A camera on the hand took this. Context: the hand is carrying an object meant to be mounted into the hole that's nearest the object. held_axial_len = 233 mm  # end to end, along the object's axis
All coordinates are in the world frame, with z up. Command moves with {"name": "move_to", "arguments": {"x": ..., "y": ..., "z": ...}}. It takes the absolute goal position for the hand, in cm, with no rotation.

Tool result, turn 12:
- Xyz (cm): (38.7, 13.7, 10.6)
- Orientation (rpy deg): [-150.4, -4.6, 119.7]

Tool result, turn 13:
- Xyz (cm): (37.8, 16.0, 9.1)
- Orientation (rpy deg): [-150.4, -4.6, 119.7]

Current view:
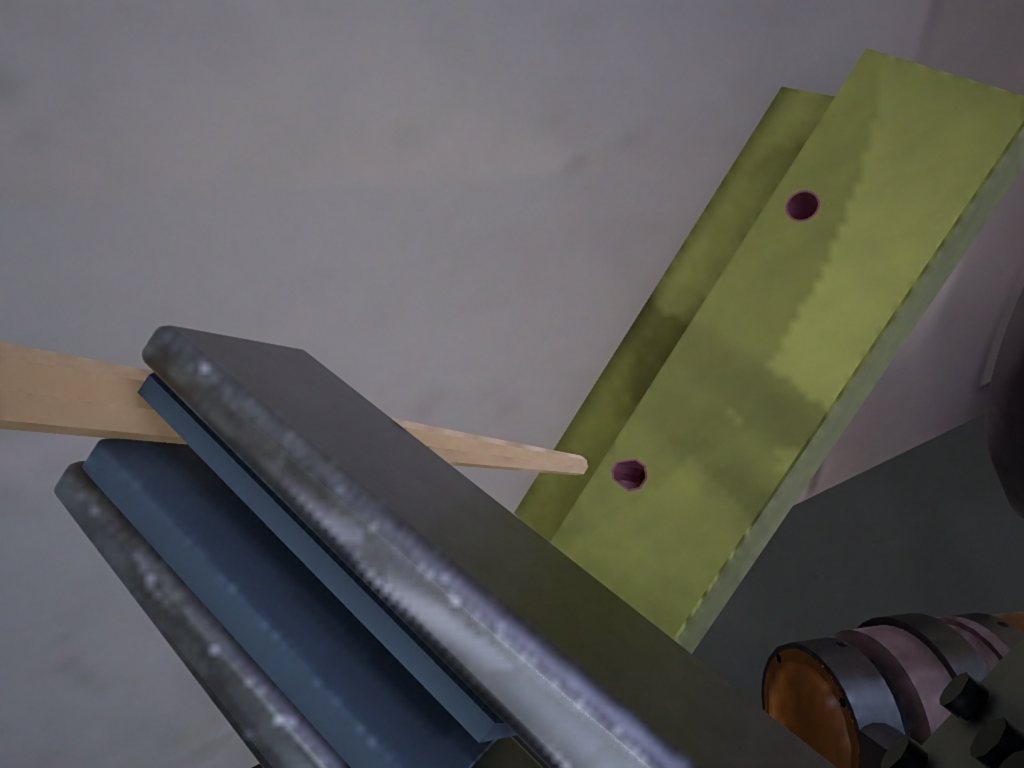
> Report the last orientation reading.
[-150.4, -4.6, 119.7]
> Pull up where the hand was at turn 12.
(38.7, 13.7, 10.6)
